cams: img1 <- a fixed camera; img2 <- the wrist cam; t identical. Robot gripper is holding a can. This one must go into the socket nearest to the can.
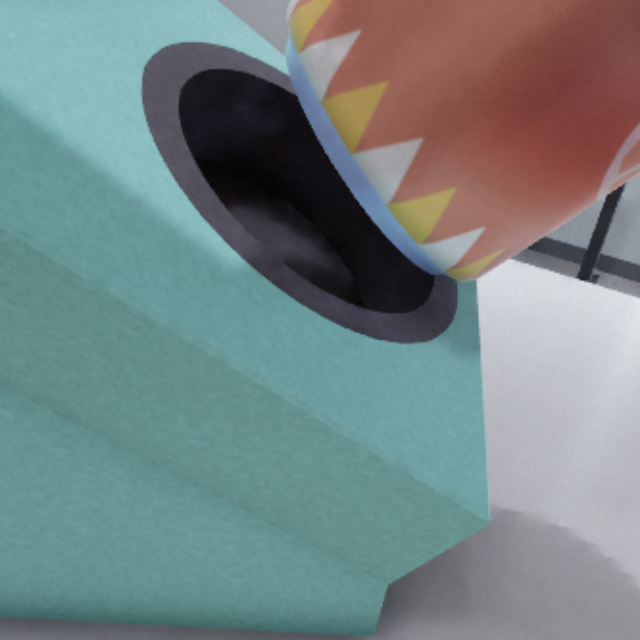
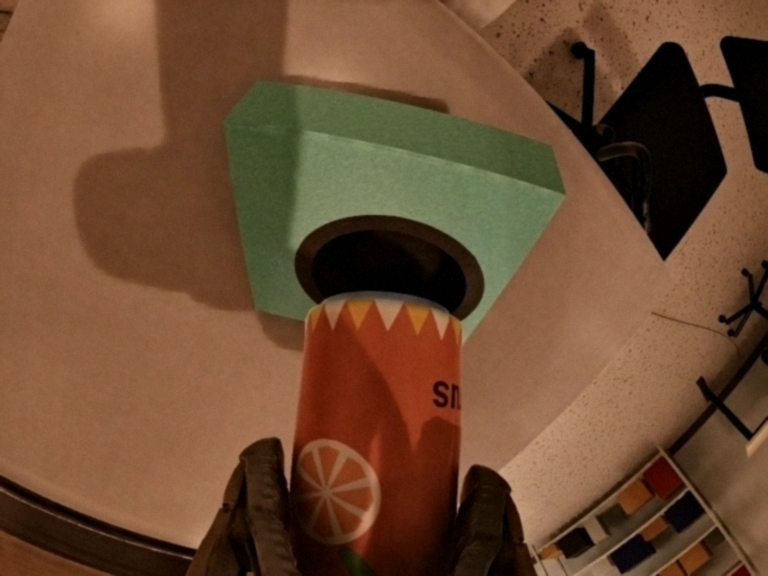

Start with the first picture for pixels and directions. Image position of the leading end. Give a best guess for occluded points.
[368, 164]
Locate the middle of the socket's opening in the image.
[320, 188]
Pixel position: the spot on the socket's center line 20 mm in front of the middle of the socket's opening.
[377, 116]
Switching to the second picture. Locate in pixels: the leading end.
[384, 311]
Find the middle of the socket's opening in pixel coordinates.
[387, 285]
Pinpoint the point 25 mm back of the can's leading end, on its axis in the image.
[381, 368]
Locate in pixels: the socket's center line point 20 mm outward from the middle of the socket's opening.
[380, 324]
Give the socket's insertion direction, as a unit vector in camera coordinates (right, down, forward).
[0.14, -0.80, 0.58]
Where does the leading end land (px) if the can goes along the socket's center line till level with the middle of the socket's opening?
[388, 292]
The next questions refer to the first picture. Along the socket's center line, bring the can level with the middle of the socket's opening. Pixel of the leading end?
[338, 199]
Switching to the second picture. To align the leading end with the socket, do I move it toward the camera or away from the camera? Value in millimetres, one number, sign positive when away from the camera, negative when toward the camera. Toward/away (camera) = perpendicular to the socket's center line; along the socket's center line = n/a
-5.1
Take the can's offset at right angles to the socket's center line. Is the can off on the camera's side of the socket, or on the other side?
the other side
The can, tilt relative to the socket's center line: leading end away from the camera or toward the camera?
Toward
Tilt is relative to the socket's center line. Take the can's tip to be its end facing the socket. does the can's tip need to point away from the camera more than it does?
yes
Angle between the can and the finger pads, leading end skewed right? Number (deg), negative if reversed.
-2
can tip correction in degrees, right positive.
6
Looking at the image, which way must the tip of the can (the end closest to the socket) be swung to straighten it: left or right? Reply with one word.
right
